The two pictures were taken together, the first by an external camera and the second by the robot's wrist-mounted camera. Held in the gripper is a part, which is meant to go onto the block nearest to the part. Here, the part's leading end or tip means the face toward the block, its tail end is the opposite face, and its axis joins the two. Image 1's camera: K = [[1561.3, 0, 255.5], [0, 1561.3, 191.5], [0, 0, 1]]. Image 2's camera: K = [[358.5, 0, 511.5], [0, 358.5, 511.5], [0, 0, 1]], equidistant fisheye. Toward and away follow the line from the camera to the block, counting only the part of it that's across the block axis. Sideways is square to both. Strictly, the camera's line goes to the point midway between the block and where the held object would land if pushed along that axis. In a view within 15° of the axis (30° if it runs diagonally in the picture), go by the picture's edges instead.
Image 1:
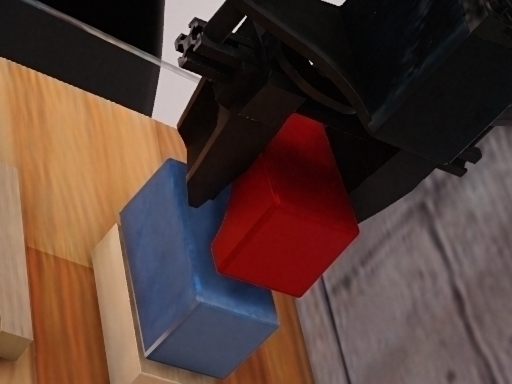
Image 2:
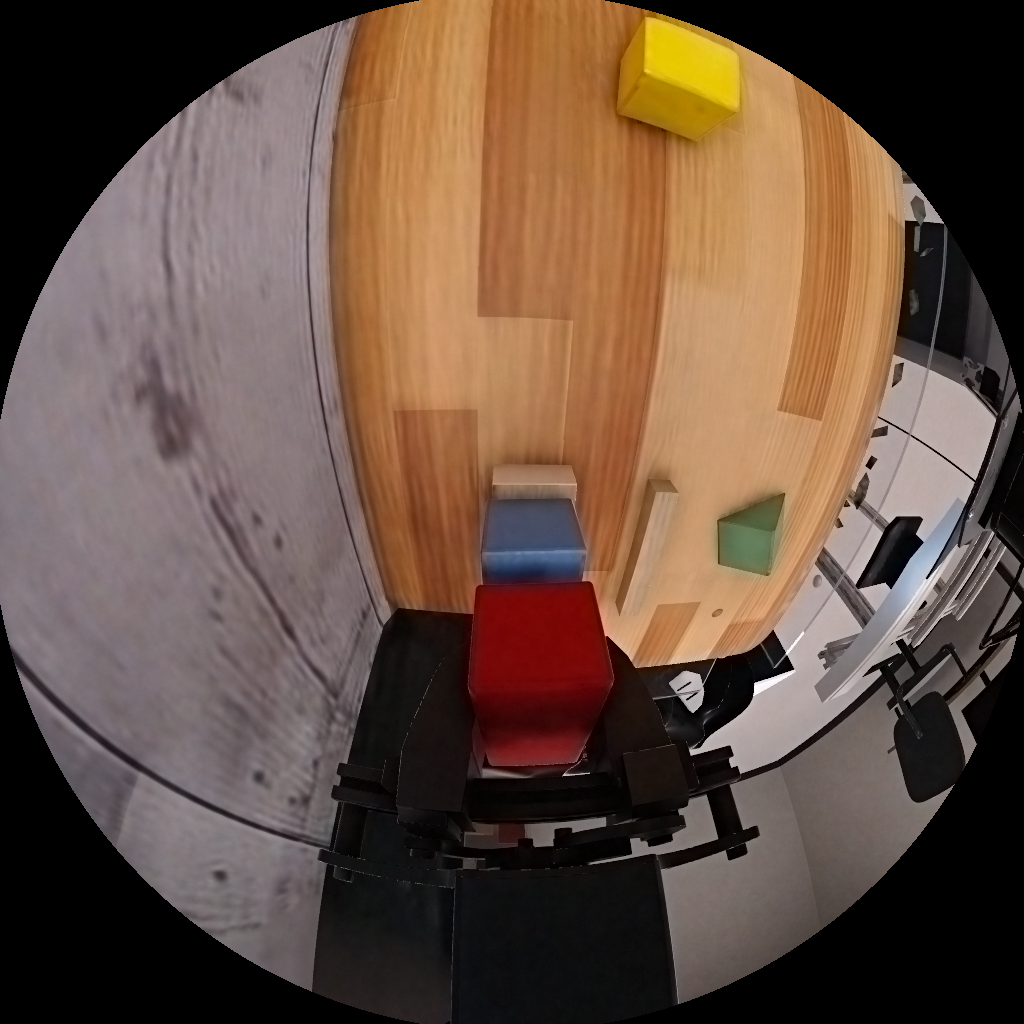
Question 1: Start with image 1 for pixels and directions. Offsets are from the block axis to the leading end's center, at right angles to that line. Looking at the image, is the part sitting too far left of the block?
Yes
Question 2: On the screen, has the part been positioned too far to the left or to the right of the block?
It has been positioned too far to the left.
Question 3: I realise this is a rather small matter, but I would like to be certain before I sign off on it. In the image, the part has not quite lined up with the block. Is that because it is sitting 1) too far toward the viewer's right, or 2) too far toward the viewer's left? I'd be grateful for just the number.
2
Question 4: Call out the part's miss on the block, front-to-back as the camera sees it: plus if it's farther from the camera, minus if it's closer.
+3 mm
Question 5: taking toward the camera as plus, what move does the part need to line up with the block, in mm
+3 mm
